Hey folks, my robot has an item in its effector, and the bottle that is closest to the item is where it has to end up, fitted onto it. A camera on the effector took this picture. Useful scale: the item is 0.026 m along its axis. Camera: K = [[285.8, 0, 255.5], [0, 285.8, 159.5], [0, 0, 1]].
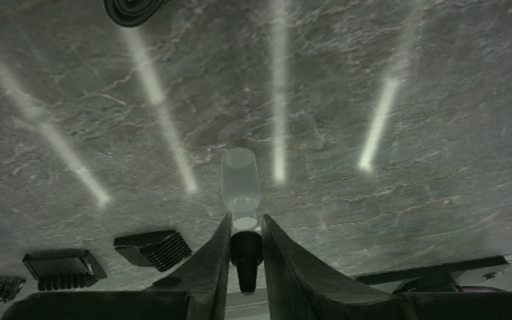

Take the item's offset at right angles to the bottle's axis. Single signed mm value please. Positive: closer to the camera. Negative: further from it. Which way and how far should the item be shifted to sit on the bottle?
5

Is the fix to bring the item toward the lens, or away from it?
Toward the lens, 5 mm.

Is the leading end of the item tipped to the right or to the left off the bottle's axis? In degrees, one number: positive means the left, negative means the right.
-3.9

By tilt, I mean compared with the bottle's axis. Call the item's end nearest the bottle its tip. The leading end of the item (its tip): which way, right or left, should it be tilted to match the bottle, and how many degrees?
Left, 3.9°

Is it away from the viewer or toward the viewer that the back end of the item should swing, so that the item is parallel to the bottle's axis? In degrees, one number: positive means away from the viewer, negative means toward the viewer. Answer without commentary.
+0.9

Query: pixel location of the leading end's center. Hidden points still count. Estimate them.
(246, 238)

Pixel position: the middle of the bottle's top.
(245, 223)

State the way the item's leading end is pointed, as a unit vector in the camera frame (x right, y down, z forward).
[-0.05, -0.74, 0.68]

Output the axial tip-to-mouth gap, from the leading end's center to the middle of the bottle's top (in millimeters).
5

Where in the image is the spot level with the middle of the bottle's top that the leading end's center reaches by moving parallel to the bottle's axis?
(245, 228)
